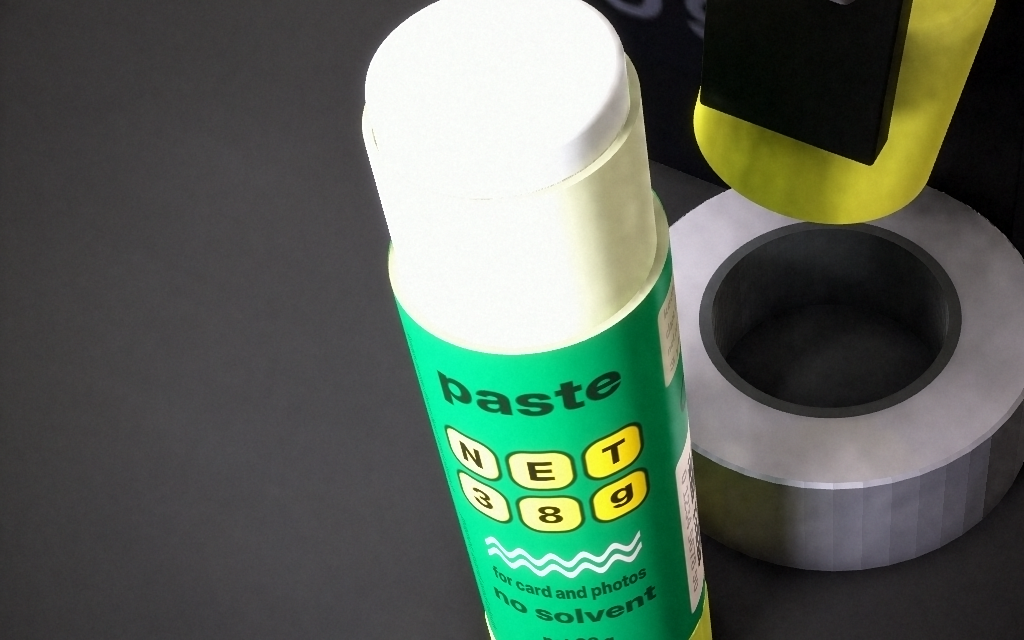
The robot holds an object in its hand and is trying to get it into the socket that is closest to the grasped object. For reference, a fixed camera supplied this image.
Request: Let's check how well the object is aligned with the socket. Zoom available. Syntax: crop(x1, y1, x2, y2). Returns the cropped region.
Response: crop(404, 0, 1024, 620)
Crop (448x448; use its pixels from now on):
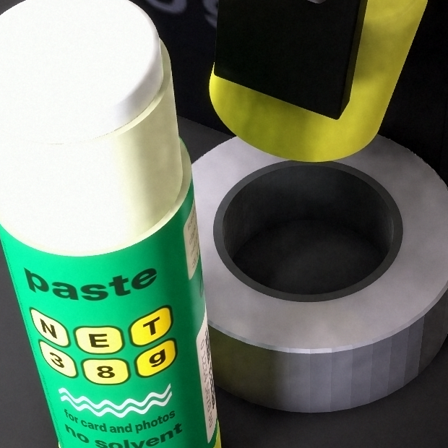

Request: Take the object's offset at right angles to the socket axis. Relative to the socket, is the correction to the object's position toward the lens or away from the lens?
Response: Away from the lens

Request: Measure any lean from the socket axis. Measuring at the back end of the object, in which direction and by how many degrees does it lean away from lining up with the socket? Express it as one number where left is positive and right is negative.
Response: -13°

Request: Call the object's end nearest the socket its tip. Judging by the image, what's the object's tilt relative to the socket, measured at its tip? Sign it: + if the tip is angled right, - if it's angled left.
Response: -13°

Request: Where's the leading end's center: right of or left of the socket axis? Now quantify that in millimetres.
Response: left, 2 mm

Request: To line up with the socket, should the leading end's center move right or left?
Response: right
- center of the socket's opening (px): (306, 227)
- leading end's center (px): (295, 98)
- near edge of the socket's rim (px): (307, 294)
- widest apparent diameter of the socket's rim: 171 px
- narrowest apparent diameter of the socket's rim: 129 px
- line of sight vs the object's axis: 48°
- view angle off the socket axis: 40°
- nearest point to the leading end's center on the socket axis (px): (306, 89)
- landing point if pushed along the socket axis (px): (296, 236)
